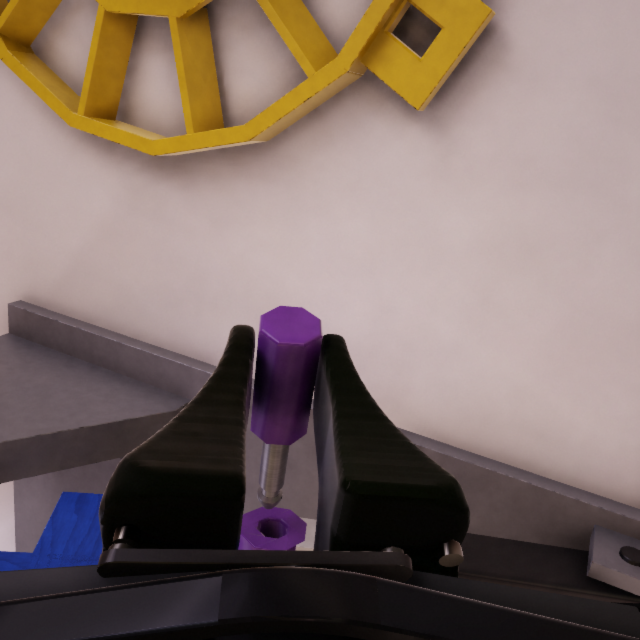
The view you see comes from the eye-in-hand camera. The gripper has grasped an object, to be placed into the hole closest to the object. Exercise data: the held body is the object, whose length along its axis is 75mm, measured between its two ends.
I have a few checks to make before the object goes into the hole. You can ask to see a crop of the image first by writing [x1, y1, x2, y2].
[190, 410, 360, 580]
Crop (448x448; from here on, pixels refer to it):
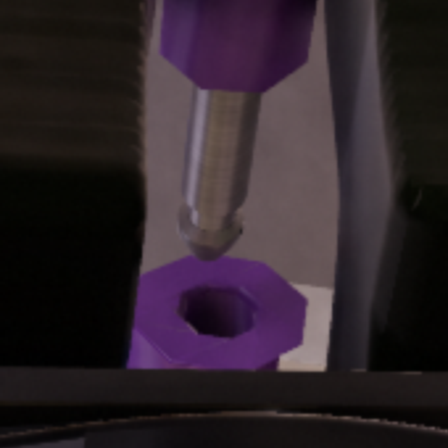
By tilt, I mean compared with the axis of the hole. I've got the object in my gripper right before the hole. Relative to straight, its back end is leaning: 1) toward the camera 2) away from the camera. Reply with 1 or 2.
1
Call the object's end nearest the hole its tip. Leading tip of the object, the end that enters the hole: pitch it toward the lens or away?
Toward the lens
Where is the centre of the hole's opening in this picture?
(219, 310)
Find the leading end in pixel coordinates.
(207, 248)
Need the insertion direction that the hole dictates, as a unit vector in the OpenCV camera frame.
[-0.12, 0.94, 0.31]
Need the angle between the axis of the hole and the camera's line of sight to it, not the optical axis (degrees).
53.6
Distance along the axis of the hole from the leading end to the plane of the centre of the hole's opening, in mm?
8.3 mm
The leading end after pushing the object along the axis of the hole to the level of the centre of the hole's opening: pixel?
(200, 305)
